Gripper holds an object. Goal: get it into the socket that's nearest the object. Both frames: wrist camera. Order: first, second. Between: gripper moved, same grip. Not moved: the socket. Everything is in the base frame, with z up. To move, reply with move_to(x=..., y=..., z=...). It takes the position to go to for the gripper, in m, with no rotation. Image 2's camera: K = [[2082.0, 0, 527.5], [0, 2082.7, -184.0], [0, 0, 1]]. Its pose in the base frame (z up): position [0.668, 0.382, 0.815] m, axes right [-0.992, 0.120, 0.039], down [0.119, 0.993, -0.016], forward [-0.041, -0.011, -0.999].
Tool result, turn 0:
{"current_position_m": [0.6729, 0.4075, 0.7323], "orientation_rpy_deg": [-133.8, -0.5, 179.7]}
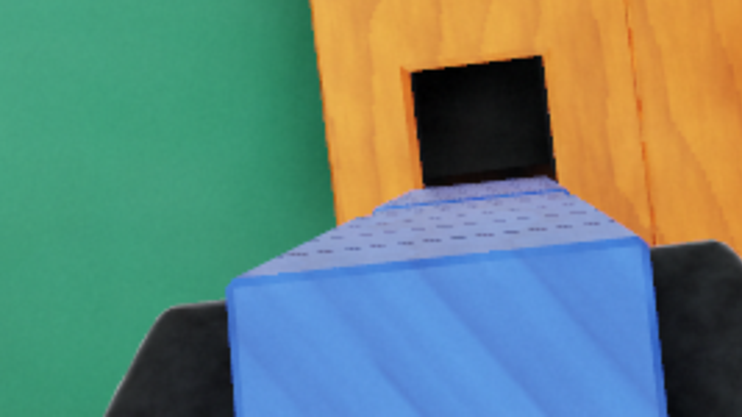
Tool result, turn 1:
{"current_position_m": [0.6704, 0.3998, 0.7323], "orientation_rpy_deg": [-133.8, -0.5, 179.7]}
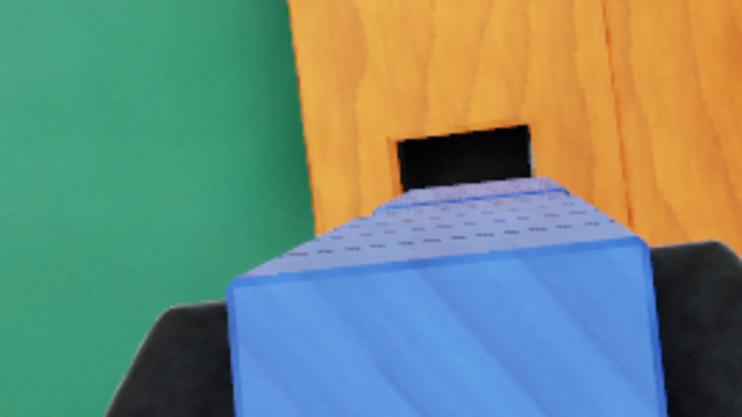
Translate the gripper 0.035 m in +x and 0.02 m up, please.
move_to(x=0.7054, y=0.3998, z=0.7523)

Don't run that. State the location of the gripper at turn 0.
[0.6729, 0.4075, 0.7323]

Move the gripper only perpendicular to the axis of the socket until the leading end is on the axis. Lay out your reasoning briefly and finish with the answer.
Now at [0.6704, 0.3998, 0.7323]
Move by [0.0011, 0.0001, 0.0000]
x: 0.6704 + 0.0011 = 0.6715
y: 0.3998 + 0.0001 = 0.3999
z: 0.7323 + 0.0000 = 0.7323
Answer: move_to(x=0.6715, y=0.3999, z=0.7323)

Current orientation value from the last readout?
[-133.8, -0.5, 179.7]
